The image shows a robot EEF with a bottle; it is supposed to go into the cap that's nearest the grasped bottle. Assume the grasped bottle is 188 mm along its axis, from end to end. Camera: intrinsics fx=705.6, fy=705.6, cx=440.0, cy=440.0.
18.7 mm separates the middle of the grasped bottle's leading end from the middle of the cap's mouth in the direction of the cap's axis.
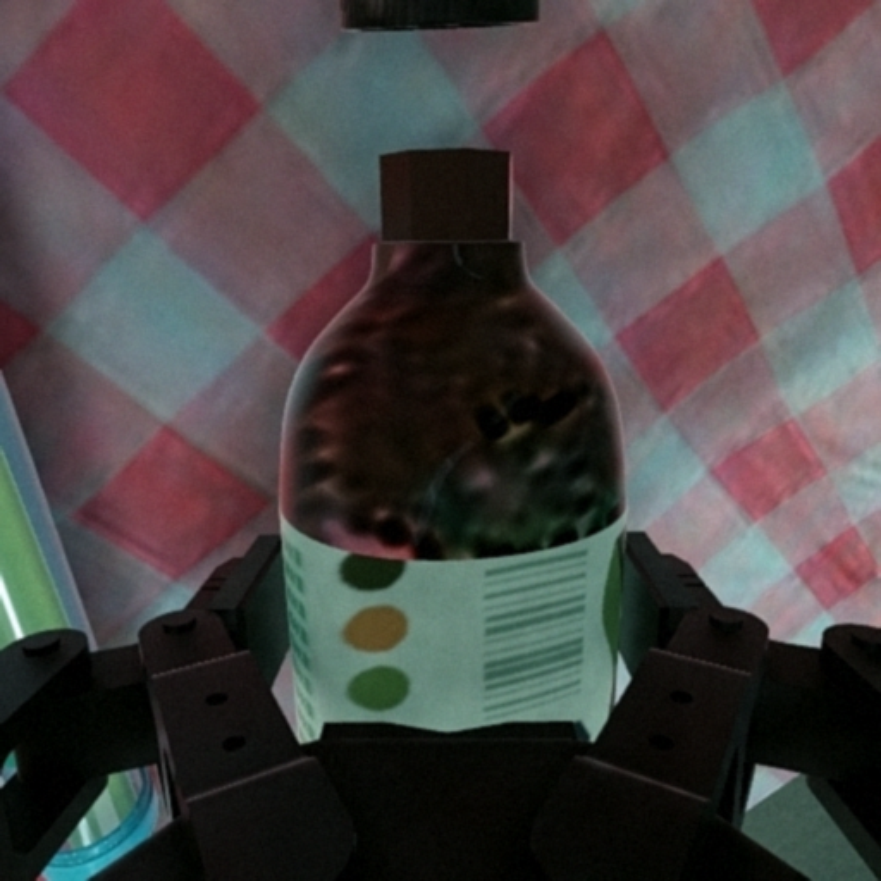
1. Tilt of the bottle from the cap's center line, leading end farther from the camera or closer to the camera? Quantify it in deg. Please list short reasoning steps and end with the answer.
Leading end at x=447, y=155
50 mm back along its center line: x=451, y=438
If it were straight, that would be at x=455, y=417
The difference has a component of 27.6 px closer to the camera
At about 2.41 px/mm, that's 27.6 / 2.41 = 11.5 mm
Its rear end leans asin(11.5 / 50) = 13° that way, so its leading end points farther from the camera
=> 13° farther
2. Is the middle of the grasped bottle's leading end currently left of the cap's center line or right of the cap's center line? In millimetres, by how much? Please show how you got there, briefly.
Leading end at x=447, y=155, cap at x=439, y=27
Gap along the axis ≈ 18.7 mm
Pushed straight in, it lands at x=443, y=28
Its miss has a component of 3.8 px right
Scale that way ≈ 6.64 px/mm
Offset = 3.8 / 6.64 = 0.6 mm
=> 0.6 mm right
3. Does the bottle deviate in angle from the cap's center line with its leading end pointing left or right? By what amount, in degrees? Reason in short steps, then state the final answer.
Leading end at x=447, y=155
50 mm back along its center line: x=451, y=438
If it were straight, that would be at x=455, y=417
The difference has a component of 4.6 px left
At about 5.08 px/mm, that's 4.6 / 5.08 = 0.9 mm
Its rear end leans asin(0.9 / 50) = 1° that way, so its leading end points right
=> 1° right
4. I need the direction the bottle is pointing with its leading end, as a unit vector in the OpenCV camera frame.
[-0.02, -0.96, -0.28]
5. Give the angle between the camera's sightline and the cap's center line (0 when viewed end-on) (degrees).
89
